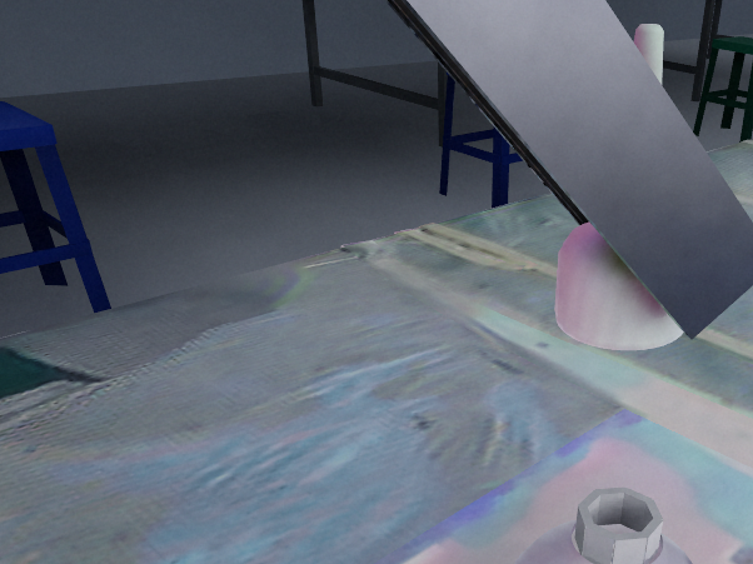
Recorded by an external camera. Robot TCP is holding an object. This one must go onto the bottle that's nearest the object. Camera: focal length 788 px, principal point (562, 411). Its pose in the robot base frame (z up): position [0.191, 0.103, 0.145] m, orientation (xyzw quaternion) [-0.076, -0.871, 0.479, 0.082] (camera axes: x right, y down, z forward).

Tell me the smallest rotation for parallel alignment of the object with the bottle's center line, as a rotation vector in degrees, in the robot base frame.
[6, -3, 0]
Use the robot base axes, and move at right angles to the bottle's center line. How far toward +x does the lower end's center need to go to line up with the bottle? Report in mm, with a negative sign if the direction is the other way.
-3.5
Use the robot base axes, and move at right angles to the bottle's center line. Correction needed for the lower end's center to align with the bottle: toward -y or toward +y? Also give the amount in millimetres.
0.2 mm +y
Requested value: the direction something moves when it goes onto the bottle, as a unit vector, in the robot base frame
[0.00, 0.00, -1.00]
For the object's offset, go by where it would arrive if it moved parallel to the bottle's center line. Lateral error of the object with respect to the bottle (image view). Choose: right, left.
Left
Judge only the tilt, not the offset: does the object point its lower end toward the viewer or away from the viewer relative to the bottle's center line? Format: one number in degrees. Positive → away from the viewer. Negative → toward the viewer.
+6
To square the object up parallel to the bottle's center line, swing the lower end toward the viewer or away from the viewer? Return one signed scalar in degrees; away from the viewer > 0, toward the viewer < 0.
-6
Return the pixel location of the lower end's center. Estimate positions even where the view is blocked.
(620, 323)
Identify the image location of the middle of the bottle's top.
(620, 512)
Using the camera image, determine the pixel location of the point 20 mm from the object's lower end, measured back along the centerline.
(635, 169)
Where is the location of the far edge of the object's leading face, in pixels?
(624, 291)
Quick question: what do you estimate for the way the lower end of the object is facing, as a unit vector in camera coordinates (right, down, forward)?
[-0.04, 0.79, 0.62]
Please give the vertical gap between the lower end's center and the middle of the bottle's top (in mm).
31.1
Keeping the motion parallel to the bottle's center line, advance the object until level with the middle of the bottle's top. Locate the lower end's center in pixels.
(597, 513)
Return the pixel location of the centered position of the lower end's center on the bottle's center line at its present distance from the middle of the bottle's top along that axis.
(646, 323)
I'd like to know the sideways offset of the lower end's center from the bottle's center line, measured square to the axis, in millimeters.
3.5
